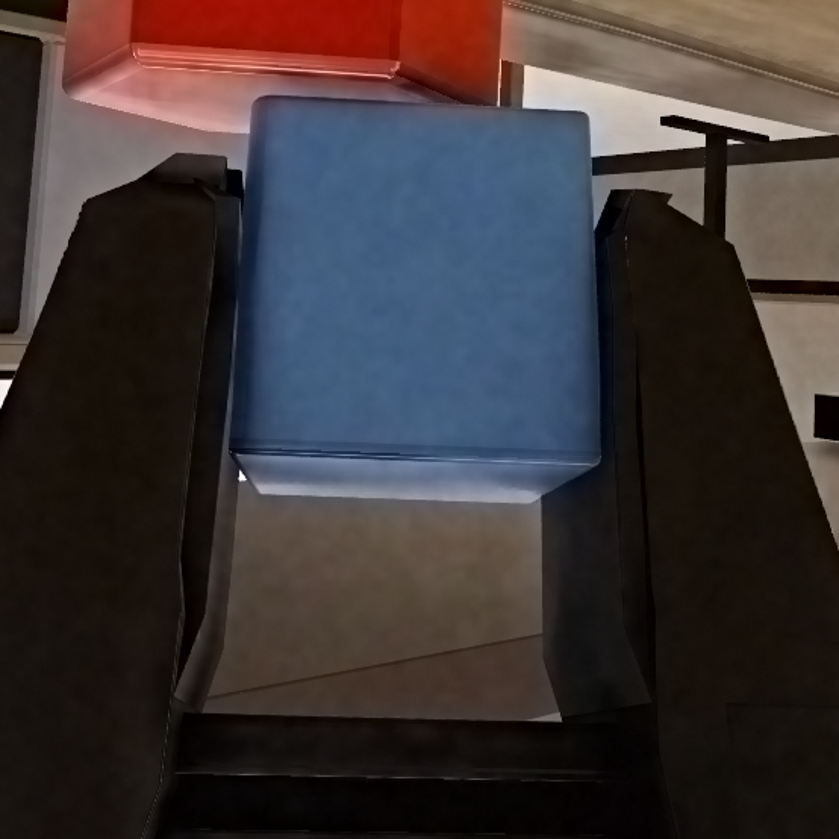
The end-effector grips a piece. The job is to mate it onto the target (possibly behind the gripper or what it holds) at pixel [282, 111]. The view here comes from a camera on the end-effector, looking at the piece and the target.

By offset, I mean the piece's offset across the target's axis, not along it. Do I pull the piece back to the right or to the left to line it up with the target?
left
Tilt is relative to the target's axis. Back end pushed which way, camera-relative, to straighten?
Away from the camera.
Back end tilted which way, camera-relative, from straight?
Toward the camera.
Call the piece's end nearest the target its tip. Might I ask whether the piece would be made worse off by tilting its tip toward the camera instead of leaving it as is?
No
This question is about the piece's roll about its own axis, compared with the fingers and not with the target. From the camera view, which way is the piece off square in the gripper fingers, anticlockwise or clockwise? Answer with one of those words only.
anticlockwise
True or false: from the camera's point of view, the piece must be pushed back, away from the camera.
True
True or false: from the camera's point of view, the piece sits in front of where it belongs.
True
